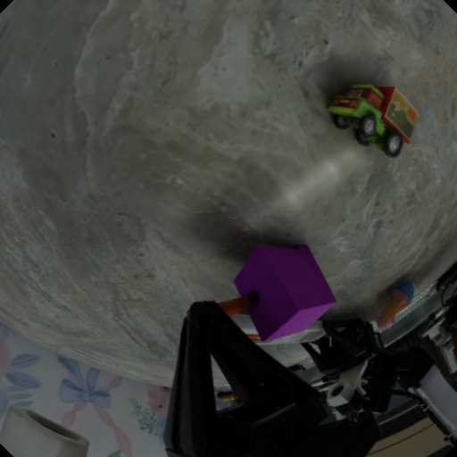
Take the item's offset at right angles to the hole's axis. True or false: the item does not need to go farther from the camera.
True

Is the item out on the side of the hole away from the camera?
Yes

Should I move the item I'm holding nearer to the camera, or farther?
I should move it nearer.

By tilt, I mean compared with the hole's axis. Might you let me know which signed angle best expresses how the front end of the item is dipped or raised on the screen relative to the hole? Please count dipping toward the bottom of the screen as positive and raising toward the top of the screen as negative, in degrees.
-9°

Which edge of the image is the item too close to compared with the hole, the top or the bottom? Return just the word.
bottom

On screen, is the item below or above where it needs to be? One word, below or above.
below
